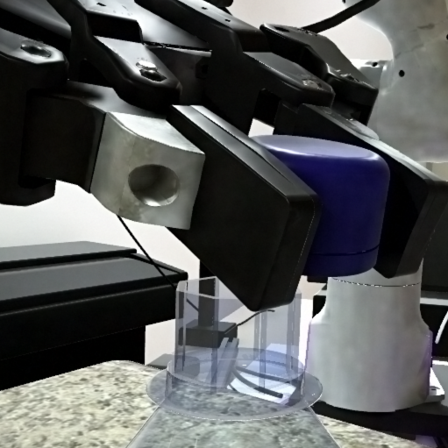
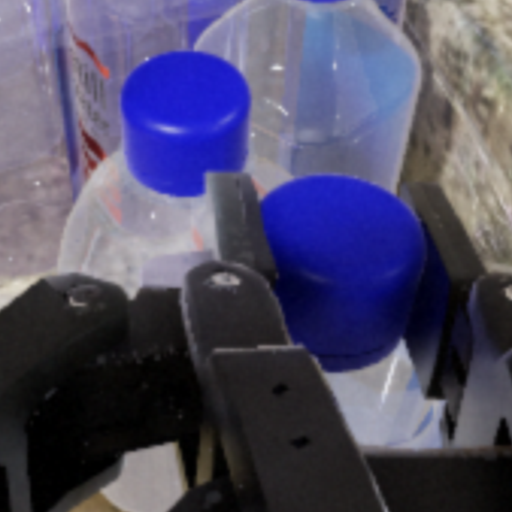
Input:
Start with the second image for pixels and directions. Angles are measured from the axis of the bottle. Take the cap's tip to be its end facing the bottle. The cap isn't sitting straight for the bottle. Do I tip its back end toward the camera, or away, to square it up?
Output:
Toward

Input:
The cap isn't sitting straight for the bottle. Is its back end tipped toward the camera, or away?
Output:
Away

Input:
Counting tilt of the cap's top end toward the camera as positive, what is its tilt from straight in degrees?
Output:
-10°

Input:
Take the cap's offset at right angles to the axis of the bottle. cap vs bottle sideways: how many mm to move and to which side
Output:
12.5 mm, right
